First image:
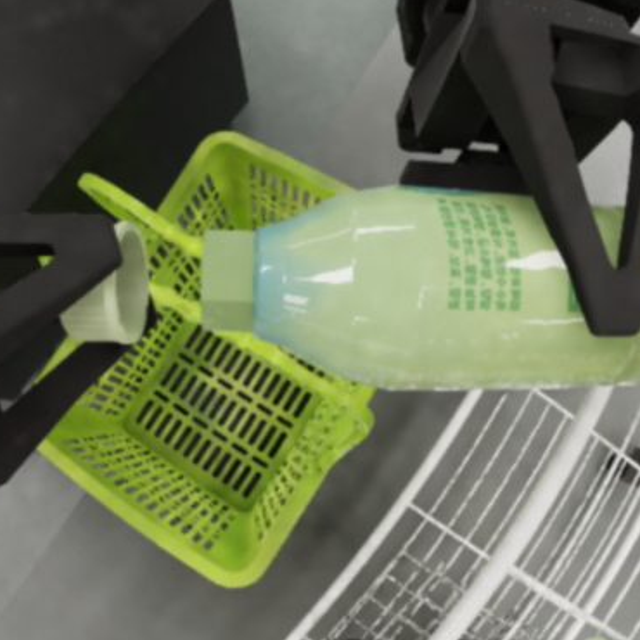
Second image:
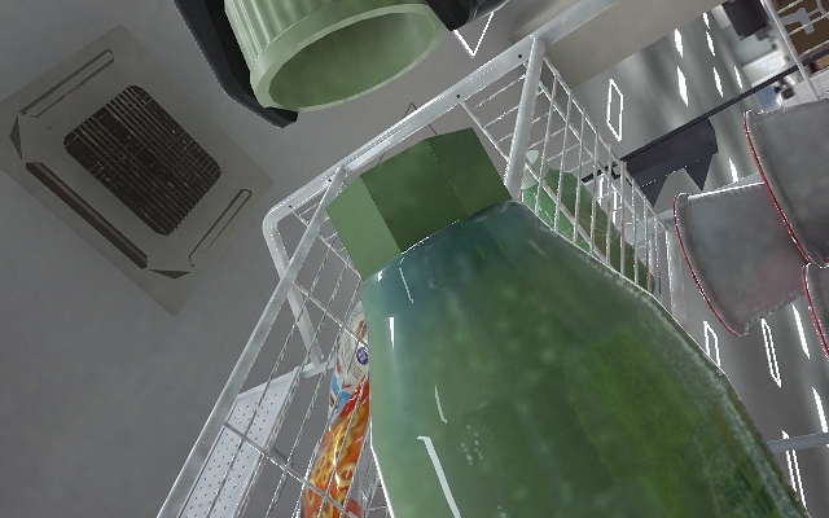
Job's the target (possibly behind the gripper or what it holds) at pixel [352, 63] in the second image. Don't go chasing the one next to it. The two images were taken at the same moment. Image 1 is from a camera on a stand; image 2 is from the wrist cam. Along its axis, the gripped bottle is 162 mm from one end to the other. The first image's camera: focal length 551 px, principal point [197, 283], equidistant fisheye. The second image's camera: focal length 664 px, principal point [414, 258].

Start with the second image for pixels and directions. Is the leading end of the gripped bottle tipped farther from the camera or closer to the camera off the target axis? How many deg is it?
Farther, 2°
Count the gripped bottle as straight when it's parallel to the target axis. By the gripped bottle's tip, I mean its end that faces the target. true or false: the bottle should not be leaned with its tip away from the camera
true
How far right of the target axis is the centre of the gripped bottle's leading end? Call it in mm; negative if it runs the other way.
0.0
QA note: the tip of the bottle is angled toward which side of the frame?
Left
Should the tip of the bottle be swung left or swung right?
It should be swung right.
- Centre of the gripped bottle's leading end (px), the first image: [205, 281]
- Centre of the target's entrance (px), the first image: [132, 282]
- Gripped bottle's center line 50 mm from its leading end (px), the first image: [396, 287]
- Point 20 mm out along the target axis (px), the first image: [207, 281]
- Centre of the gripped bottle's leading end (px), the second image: [401, 174]
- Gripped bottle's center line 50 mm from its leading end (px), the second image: [562, 463]
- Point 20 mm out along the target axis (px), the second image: [403, 177]
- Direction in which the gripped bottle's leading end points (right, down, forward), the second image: [-0.48, -0.87, 0.10]
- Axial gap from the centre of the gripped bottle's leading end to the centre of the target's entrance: 19.4 mm
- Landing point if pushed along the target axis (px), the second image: [352, 63]
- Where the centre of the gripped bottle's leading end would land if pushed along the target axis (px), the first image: [132, 282]
